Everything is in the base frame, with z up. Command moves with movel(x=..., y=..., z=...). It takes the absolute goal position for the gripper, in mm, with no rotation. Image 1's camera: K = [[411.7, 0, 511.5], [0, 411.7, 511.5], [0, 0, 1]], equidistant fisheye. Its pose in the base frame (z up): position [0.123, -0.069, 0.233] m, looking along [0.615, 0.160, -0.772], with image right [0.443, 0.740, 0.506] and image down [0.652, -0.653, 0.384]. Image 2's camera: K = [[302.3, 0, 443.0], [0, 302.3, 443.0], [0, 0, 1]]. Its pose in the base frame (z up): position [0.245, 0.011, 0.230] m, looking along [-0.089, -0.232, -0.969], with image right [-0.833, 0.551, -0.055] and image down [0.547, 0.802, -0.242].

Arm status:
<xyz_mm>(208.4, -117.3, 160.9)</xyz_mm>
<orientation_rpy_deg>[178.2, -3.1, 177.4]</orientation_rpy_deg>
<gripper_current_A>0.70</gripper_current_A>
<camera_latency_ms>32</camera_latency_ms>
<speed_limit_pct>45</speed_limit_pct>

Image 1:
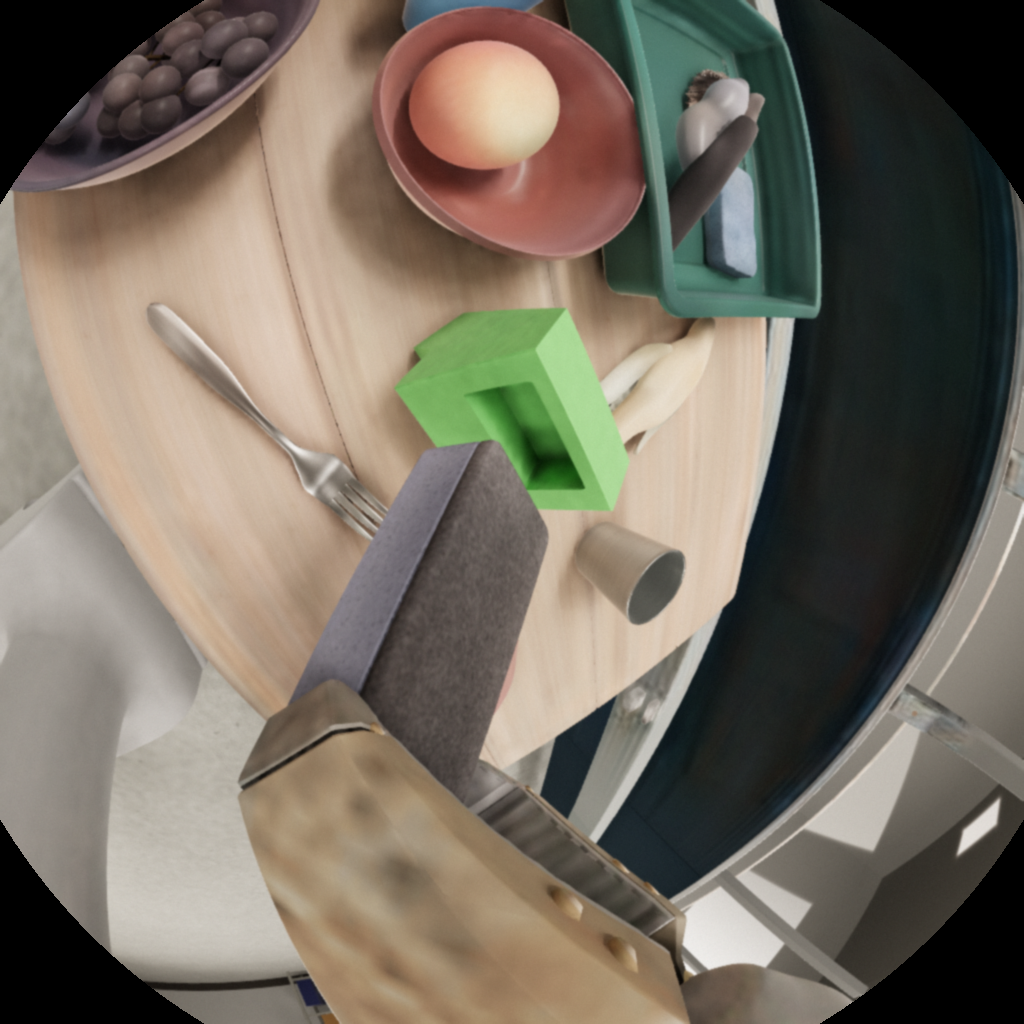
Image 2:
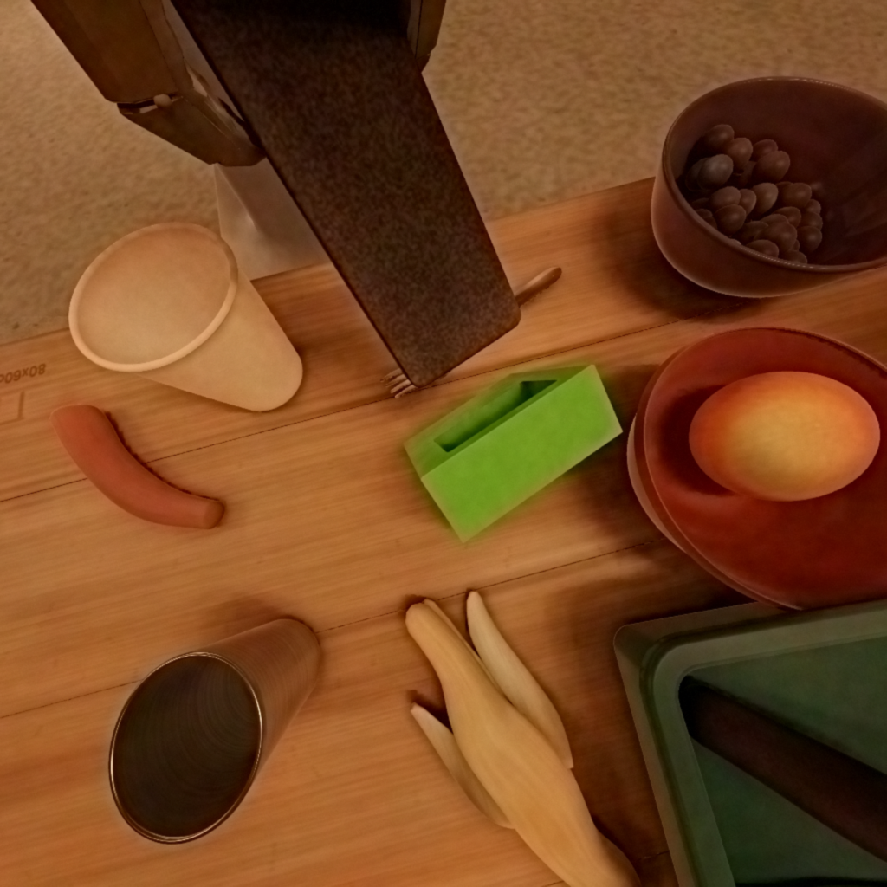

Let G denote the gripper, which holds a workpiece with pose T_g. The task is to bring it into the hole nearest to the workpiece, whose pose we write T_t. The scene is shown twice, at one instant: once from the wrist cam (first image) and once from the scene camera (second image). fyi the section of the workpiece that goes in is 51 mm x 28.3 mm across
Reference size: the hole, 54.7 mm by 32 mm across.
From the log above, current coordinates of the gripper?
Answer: (208.4, -117.3, 160.9)
